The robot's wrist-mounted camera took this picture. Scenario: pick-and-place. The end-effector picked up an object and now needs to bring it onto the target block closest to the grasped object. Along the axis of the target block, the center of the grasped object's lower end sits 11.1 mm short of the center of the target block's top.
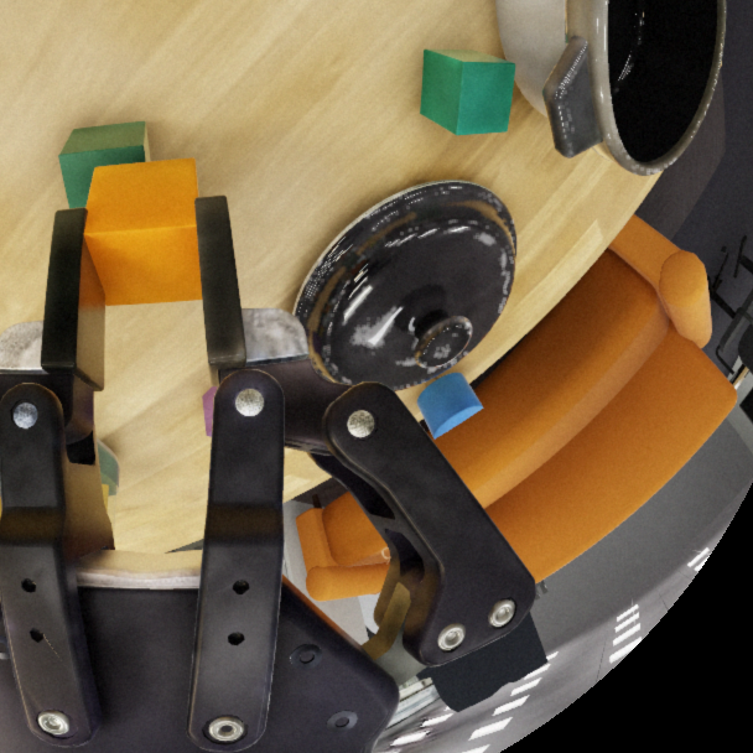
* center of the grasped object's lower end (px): (150, 199)
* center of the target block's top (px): (106, 190)
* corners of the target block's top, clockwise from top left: (57, 155), (143, 145), (154, 223), (73, 230)
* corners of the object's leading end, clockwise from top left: (94, 166), (195, 156), (201, 230), (113, 237)
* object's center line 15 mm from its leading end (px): (149, 238)
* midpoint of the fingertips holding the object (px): (145, 226)
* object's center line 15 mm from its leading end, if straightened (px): (150, 227)
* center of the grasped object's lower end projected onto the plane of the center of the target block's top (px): (151, 182)
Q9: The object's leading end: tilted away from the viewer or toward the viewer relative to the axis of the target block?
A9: toward
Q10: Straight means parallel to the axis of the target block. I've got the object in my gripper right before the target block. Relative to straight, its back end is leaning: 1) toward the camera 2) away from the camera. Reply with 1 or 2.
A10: 2
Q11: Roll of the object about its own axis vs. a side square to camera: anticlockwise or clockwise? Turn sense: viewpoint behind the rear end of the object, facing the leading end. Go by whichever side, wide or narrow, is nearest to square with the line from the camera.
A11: anticlockwise
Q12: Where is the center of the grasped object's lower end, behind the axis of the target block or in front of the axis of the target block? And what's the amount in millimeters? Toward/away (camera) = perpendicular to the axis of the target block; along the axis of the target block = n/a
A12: in front, 4 mm
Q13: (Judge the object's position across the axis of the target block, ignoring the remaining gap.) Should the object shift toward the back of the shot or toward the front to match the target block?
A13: Toward the back
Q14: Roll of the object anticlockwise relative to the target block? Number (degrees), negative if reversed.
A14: 1
